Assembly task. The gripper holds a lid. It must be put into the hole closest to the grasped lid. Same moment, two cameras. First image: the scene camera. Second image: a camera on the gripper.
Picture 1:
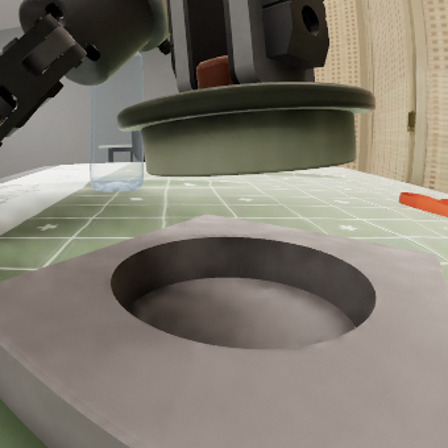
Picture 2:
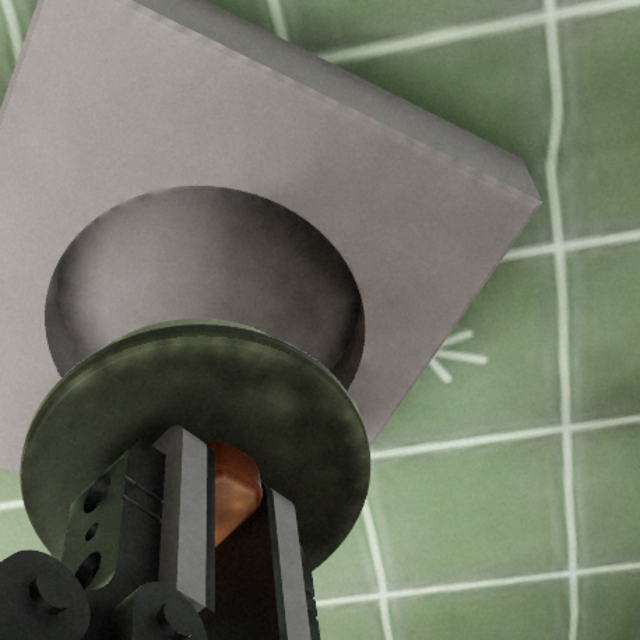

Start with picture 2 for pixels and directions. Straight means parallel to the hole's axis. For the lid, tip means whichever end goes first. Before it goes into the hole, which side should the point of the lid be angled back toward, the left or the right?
It should be angled back toward the right.
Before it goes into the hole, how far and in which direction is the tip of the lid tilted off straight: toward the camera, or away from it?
2.4° away from the camera
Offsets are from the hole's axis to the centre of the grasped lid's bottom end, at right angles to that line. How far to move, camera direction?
5.3 mm toward the camera.
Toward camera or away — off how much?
5.3 mm away from the camera.
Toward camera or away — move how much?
5.3 mm toward the camera.
